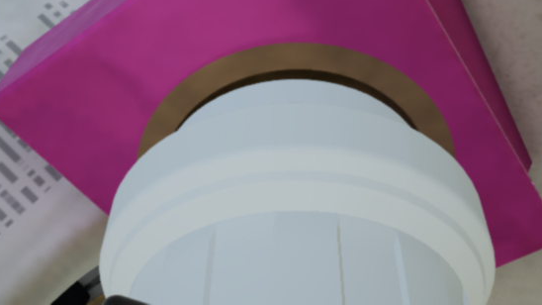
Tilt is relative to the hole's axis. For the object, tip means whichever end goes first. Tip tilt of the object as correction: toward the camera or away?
As correction, the tip should be tilted 5° away from the camera.

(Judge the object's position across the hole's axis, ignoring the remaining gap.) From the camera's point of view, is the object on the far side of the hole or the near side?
The near side

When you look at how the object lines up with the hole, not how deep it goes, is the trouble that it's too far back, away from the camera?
No
